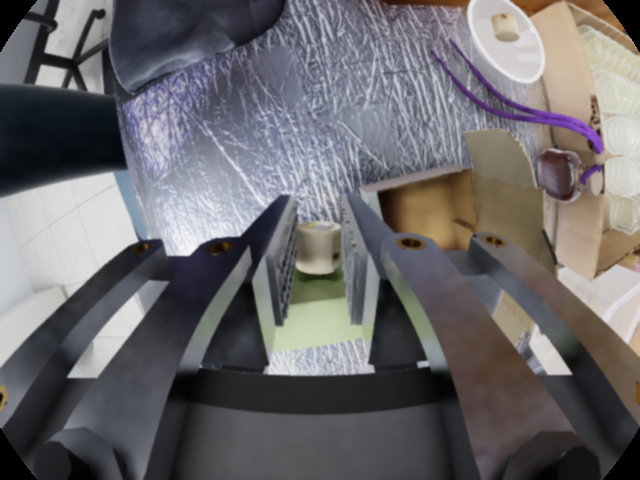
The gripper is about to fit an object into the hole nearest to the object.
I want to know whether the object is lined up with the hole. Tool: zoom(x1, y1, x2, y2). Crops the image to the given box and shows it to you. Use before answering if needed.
zoom(250, 200, 370, 320)
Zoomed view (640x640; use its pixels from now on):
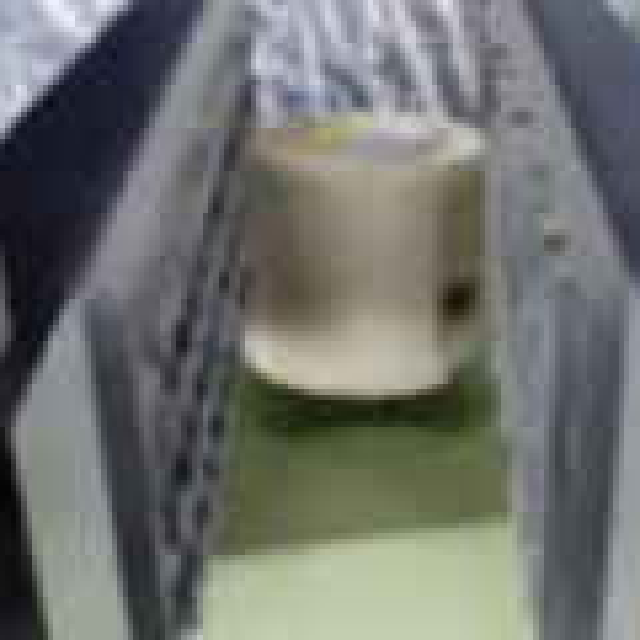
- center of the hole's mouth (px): (368, 383)
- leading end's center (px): (366, 350)
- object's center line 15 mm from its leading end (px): (364, 159)
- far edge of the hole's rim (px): (366, 328)
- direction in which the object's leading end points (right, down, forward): [0.00, 0.96, 0.29]
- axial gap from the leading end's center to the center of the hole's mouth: 5.5 mm
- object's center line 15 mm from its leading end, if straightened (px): (359, 160)
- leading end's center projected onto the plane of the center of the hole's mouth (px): (368, 414)
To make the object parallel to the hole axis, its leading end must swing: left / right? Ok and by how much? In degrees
right, 1°
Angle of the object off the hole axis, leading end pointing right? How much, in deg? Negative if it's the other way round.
-1
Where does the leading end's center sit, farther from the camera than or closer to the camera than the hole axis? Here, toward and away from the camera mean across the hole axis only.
closer
